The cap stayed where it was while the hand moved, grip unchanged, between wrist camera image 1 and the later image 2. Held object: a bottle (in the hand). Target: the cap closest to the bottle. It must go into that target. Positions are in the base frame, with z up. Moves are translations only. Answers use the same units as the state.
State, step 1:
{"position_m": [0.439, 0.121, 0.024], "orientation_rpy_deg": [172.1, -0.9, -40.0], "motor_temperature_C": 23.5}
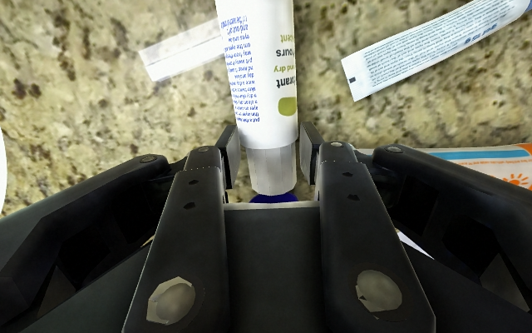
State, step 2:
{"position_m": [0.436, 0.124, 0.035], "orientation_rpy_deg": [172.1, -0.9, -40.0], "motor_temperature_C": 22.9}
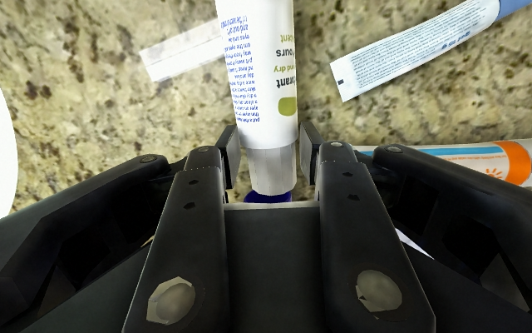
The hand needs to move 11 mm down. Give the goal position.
[0.436, 0.124, 0.024]
